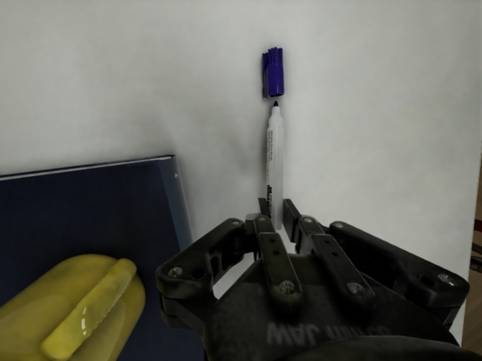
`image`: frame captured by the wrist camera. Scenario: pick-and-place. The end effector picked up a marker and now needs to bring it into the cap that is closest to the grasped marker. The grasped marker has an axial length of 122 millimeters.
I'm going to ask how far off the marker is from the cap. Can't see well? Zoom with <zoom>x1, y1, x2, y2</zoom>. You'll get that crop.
<zoom>230, 60, 330, 160</zoom>
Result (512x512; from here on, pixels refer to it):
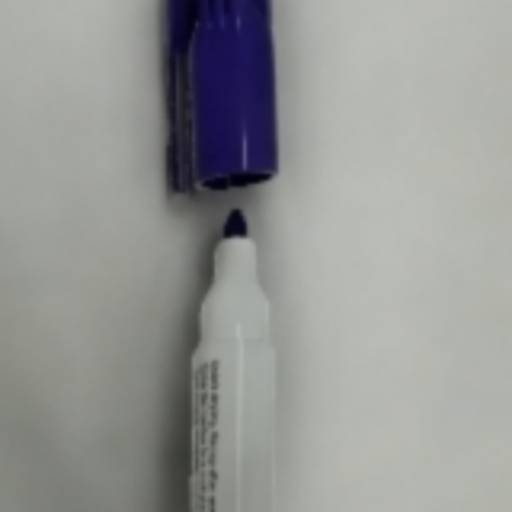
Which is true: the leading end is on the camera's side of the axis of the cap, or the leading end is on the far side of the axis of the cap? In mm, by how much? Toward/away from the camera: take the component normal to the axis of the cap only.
Hard to tell from this view: somewhere between 7 mm to the camera's side and 6 mm to the far side. I'd look again from closer, or from another side.
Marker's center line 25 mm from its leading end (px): (234,335)
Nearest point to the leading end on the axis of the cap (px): (237,209)
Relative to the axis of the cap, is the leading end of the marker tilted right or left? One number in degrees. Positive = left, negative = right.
-2.7
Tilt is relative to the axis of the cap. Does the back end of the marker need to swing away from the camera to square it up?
Yes
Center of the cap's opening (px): (236,180)
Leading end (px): (235,209)
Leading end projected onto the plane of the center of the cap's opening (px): (234,181)
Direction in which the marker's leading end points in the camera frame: [0.04, -0.99, 0.12]
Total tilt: 22.1 degrees
